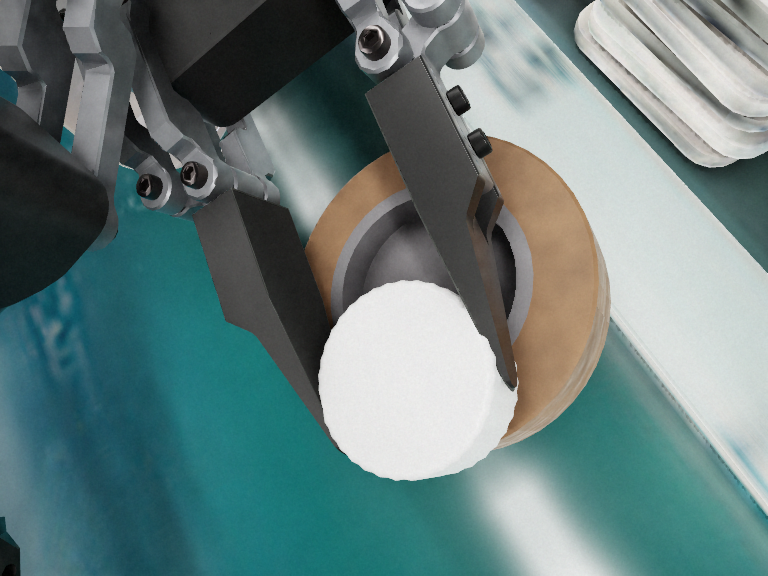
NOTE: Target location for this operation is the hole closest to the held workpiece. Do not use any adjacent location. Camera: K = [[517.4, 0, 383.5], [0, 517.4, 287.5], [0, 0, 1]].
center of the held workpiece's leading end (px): (430, 381)
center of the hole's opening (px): (421, 284)
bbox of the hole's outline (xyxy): [342, 194, 515, 380]
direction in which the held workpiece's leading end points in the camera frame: [0.49, 0.23, 0.84]
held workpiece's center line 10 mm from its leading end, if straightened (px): (409, 378)
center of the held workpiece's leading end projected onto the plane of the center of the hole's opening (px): (435, 382)
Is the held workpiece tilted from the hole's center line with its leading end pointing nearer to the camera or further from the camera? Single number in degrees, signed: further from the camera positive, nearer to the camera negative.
-0.3
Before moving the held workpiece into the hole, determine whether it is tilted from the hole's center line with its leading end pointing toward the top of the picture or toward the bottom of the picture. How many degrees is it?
down, 0.4°
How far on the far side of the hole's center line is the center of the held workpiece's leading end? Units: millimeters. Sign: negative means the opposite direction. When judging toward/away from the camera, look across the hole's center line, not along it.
-11.2
